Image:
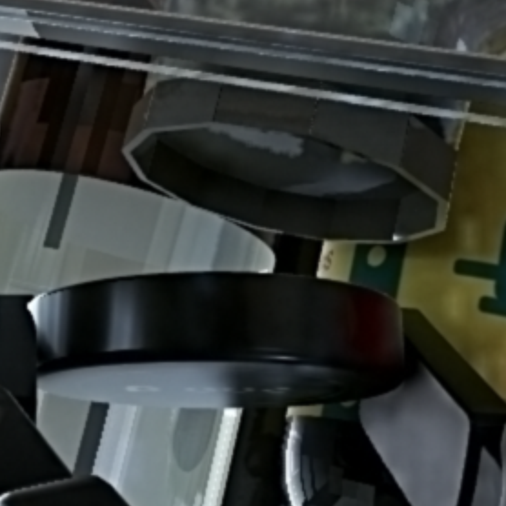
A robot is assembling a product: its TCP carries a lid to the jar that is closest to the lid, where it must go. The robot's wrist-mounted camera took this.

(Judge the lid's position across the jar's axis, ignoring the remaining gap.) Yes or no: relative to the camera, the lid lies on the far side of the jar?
Yes
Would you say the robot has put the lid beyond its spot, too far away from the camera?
Yes
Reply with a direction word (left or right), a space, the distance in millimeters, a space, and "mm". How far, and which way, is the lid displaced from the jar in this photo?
left 6 mm
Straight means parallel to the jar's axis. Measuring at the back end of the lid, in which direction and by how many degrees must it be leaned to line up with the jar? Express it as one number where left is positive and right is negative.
+15°
